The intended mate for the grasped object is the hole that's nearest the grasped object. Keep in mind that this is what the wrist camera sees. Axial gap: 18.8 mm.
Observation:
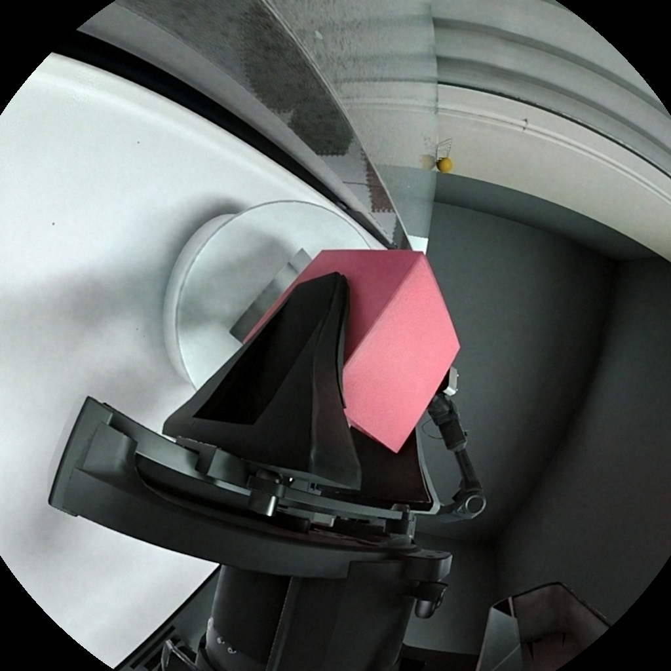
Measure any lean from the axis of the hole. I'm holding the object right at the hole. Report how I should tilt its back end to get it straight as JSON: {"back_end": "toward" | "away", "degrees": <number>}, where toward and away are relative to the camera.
{"back_end": "toward", "degrees": 4}

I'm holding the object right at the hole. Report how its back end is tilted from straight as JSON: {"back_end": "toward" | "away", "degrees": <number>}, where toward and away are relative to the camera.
{"back_end": "away", "degrees": 4}

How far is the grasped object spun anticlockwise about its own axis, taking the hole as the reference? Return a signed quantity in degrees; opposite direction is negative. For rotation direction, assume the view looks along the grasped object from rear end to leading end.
0

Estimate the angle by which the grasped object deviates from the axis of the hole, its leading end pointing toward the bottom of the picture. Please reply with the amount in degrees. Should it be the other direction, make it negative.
-1

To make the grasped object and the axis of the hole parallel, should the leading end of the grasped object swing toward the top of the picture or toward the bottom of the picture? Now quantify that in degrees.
down, 1°

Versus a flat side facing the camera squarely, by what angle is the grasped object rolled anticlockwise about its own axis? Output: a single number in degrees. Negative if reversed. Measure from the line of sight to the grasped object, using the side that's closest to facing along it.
-23

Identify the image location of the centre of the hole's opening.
(301, 323)

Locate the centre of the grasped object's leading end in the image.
(318, 330)

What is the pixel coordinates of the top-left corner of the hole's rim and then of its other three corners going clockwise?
(302, 247), (358, 316), (302, 392), (228, 332)

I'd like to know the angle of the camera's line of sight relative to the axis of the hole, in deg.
31°

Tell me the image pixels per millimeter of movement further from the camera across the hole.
1.5

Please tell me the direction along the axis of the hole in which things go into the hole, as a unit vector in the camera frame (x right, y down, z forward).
[-0.59, -0.18, 0.79]

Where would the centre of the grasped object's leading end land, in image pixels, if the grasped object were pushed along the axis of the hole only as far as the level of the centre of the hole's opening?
(301, 324)
